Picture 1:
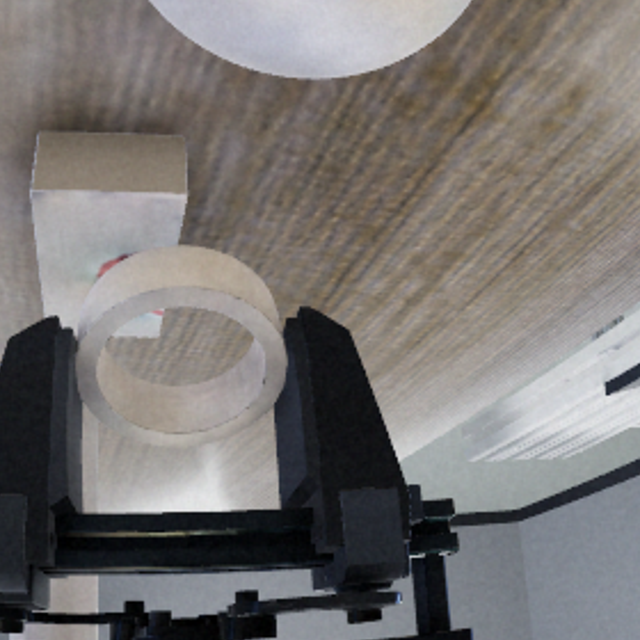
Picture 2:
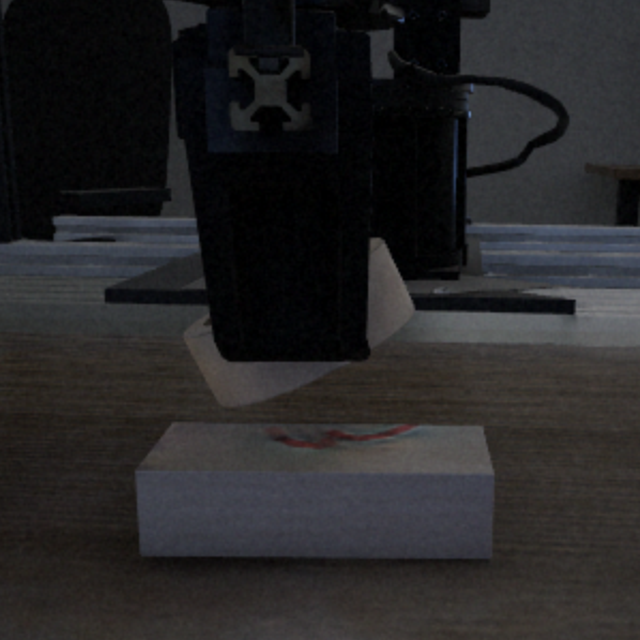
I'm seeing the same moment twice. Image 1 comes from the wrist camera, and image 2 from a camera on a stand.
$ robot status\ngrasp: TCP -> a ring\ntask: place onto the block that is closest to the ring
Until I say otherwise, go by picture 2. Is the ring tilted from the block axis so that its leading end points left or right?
right
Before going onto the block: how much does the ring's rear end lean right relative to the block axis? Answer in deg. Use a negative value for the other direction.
-25
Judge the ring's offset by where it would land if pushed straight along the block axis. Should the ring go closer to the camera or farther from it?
Closer
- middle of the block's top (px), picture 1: x=105, y=277
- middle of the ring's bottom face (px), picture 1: x=178, y=328
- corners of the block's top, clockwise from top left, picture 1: x=28, y=190, x=189, y=195, x=159, y=338, x=46, y=335
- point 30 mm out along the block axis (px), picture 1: x=102, y=406
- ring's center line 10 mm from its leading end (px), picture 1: x=180, y=359
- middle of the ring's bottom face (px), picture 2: x=317, y=355
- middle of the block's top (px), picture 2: x=321, y=445
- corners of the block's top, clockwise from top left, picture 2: x=171, y=421, x=483, y=424, x=496, y=473, x=130, y=470
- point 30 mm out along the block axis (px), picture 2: x=320, y=278
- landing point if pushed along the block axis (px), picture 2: x=318, y=421
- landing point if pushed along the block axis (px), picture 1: x=177, y=274
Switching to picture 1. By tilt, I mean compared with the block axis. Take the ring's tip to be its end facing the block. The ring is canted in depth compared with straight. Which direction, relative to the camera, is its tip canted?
Away from the camera
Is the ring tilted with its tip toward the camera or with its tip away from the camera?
It's tilted 25° with its tip away from the camera.
